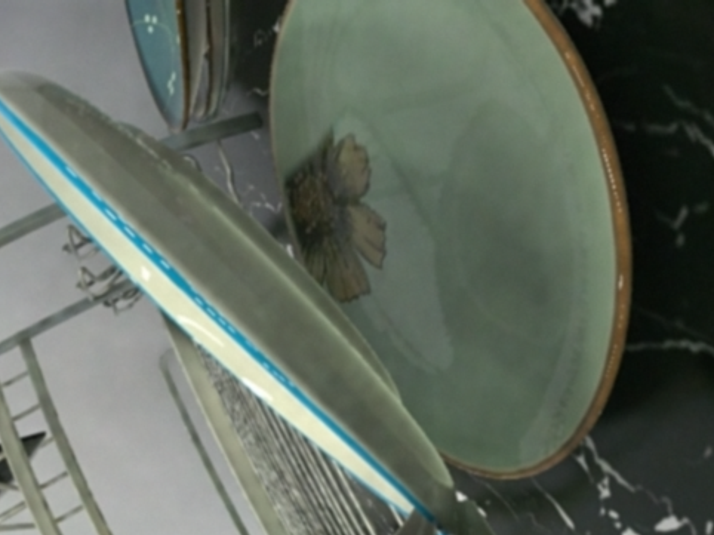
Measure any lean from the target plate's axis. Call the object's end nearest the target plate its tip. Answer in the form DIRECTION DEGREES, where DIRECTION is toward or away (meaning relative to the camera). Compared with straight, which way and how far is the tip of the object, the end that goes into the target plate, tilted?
toward 3
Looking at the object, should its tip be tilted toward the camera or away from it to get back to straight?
away
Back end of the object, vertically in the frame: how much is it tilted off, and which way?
25°, down
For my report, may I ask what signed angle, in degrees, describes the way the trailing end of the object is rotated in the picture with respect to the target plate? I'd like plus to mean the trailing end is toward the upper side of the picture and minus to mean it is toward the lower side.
-25°
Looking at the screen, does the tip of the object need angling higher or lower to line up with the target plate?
Lower
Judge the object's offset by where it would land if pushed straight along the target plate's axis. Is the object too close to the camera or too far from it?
Too far
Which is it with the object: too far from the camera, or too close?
Too far from the camera, 8.0 mm.
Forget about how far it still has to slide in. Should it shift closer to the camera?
Yes
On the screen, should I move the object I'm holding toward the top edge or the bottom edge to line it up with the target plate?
top
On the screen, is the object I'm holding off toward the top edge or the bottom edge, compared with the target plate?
bottom
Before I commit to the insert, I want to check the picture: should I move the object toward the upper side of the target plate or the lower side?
Move it toward the upper side in the picture.
